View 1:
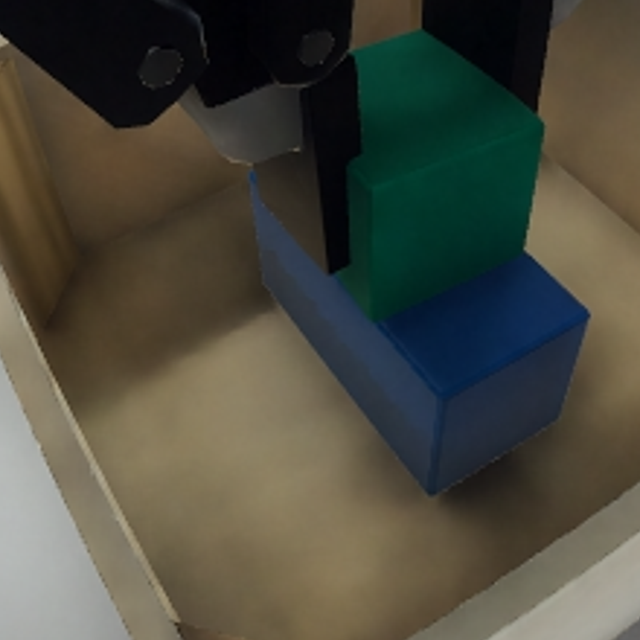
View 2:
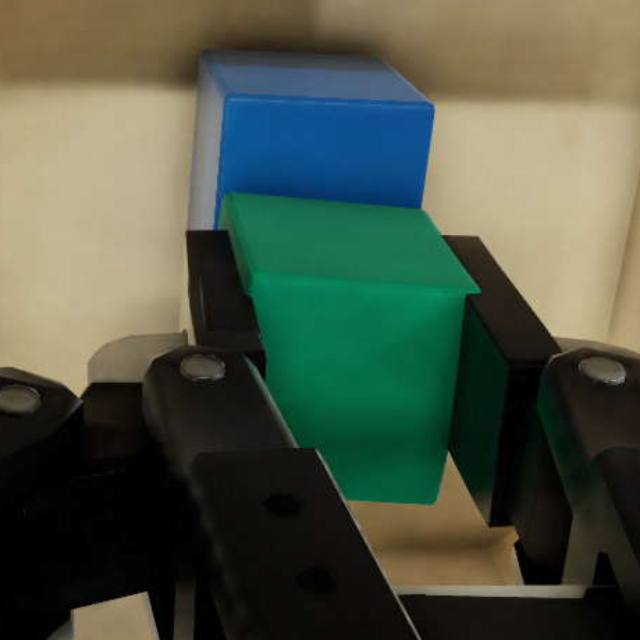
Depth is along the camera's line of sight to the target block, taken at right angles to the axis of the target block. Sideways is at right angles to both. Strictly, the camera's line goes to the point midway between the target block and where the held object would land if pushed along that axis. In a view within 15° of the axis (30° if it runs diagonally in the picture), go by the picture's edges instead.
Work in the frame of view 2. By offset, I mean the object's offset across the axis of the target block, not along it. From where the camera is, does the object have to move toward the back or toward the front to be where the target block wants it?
back

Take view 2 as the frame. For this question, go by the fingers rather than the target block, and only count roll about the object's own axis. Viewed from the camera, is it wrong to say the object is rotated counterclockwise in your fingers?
Yes

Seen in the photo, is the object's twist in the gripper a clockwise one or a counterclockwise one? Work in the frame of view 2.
It's a clockwise twist.

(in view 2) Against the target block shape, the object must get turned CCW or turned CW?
CCW
